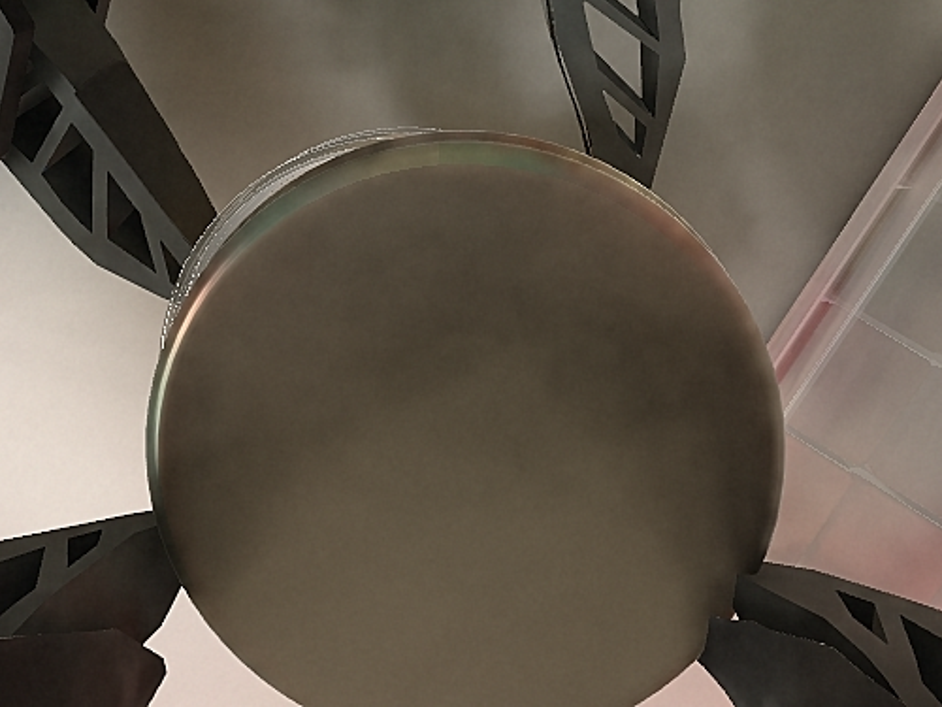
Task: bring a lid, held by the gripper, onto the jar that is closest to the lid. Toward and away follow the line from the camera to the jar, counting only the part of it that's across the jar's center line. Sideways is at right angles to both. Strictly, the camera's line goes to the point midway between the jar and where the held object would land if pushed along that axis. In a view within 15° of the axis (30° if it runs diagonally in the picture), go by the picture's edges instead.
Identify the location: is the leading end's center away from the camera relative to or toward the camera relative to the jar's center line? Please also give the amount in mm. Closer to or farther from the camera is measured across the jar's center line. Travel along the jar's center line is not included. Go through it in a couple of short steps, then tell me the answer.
Leading end at [463, 430], jar at [393, 396]
Gap along the axis ≈ 12.6 mm
Pushed straight on, it lands at [475, 399]
Its miss has a component of 39.6 px toward the camera
Scale that way ≈ 6.17 px/mm
Offset = 39.6 / 6.17 = 6.4 mm
=> 6.4 mm toward

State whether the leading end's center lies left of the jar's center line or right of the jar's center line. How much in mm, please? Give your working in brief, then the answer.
Leading end at [463, 430], jar at [393, 396]
Gap along the axis ≈ 12.6 mm
Pushed straight on, it lands at [475, 399]
Its miss has a component of 73.6 px right
Scale that way ≈ 6.49 px/mm
Offset = 73.6 / 6.49 = 11.3 mm
=> 11.3 mm right

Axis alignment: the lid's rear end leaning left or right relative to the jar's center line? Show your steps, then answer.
Leading end at [463, 430]
10 mm back along its center line: [462, 467]
If it were straight, that would be at [450, 461]
The difference has a component of 13.7 px right
At about 8.1 px/mm, that's 13.7 / 8.1 = 1.7 mm
Its rear end leans asin(1.7 / 10) = 10° that way, so its leading end points left
=> right

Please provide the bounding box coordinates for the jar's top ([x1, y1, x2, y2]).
[156, 136, 659, 645]

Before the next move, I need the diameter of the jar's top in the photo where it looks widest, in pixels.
523

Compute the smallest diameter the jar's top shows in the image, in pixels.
482

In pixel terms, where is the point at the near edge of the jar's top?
[518, 168]

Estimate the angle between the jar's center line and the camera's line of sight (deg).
24
